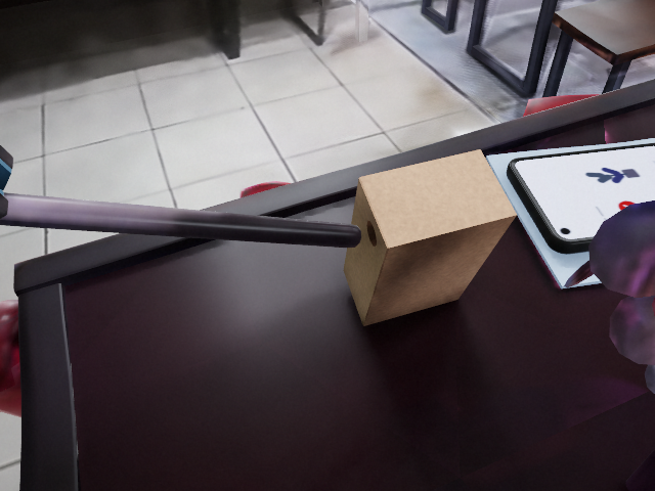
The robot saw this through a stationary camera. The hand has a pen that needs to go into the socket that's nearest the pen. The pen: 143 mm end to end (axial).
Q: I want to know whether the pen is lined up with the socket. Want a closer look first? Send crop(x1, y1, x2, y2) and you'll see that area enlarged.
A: crop(240, 150, 390, 300)
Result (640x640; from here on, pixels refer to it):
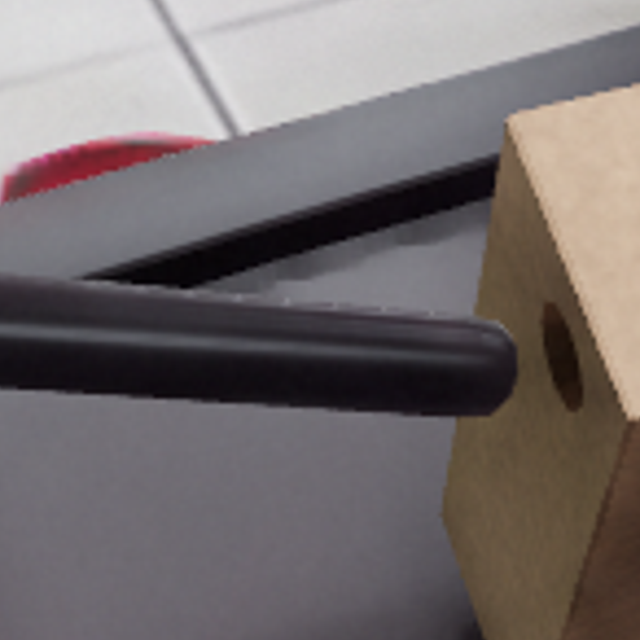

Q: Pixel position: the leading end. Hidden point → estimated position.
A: [496, 368]

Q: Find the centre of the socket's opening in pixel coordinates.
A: [561, 357]

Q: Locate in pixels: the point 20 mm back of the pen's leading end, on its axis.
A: [283, 352]

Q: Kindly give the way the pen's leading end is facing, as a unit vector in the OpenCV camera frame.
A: [0.87, 0.06, 0.48]

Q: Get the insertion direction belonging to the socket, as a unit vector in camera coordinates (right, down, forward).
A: [0.95, -0.24, 0.18]

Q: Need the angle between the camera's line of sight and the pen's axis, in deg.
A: 58

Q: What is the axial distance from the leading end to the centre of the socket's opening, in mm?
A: 6

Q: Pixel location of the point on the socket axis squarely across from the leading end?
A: [496, 374]

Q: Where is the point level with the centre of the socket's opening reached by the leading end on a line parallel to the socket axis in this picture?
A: [561, 352]

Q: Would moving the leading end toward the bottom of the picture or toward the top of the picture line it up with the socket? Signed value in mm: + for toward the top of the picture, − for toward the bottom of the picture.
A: 0

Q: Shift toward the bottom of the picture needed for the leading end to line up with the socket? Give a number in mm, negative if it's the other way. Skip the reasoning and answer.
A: 0

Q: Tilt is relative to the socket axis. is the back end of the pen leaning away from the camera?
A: no

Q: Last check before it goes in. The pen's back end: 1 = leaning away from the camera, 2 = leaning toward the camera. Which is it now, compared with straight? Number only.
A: 2

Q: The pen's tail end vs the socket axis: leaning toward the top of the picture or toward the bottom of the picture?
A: Up

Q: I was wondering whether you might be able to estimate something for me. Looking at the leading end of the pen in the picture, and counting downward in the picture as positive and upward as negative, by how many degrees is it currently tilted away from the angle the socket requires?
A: +16°
